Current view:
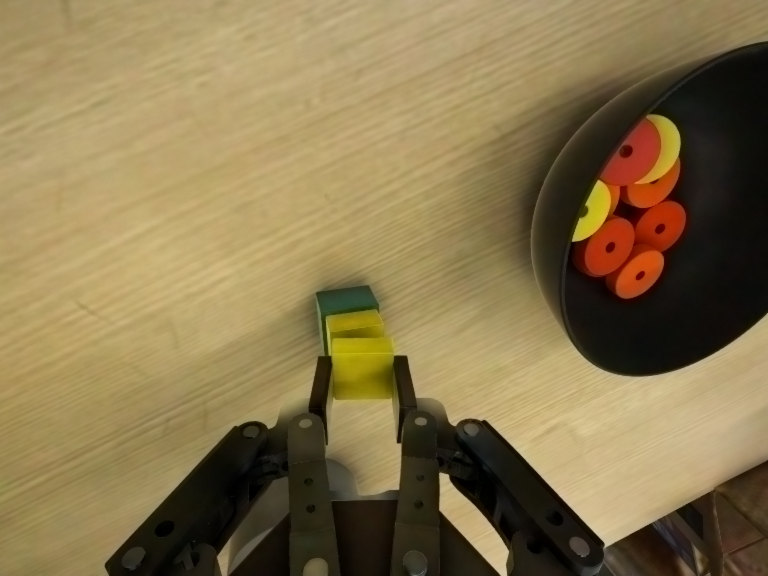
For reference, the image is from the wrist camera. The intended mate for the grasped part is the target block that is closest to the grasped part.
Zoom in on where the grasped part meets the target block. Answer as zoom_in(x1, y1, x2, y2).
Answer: zoom_in(280, 270, 440, 430)
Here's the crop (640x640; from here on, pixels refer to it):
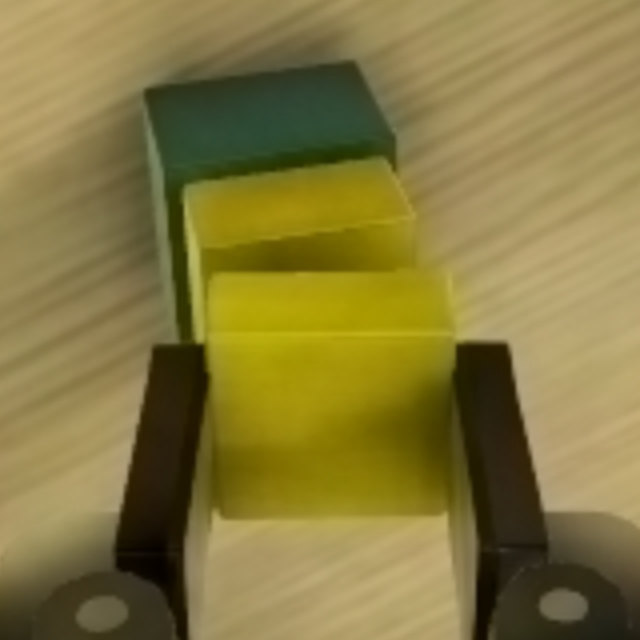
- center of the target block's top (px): (315, 339)
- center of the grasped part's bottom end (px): (331, 364)
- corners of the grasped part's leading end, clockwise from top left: (208, 269), (451, 266), (442, 450), (222, 453)
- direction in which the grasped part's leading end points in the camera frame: [-0.04, -0.60, 0.80]
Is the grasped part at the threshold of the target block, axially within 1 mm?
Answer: no
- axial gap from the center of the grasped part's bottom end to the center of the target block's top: 12.2 mm
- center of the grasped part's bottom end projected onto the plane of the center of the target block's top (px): (311, 307)
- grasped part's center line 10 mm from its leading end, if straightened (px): (350, 414)
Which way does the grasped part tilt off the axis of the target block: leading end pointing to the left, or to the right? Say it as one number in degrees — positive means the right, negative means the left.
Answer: 14.8
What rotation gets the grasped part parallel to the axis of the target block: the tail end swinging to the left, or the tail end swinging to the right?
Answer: right
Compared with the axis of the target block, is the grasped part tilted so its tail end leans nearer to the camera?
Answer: no
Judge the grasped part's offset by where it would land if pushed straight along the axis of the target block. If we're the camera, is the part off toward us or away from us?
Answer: toward us
